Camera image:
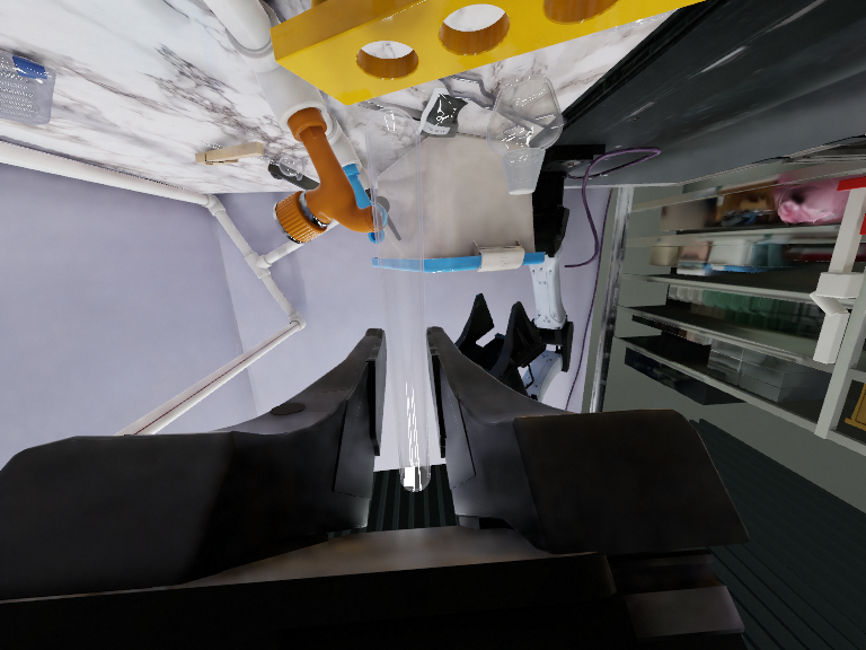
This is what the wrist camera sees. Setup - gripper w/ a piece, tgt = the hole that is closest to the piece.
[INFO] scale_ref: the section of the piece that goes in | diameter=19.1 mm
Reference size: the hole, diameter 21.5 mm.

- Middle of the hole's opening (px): (388, 62)
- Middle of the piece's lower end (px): (390, 107)
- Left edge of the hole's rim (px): (356, 61)
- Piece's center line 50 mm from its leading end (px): (400, 252)
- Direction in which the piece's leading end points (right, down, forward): [-0.01, -0.88, -0.48]
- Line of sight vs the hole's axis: 63°
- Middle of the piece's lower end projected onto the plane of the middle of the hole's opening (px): (386, 42)
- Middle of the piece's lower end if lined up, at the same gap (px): (392, 120)
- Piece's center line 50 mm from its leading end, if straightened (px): (400, 256)
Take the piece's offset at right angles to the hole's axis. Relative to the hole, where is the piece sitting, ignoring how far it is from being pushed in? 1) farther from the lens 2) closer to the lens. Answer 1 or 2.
2
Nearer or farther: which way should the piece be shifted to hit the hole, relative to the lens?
Farther
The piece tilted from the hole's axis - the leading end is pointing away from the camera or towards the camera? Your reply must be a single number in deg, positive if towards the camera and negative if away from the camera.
15
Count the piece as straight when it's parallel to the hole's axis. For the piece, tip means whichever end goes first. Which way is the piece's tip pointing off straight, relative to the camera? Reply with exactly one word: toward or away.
toward
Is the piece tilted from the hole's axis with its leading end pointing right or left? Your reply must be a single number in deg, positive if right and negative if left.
0
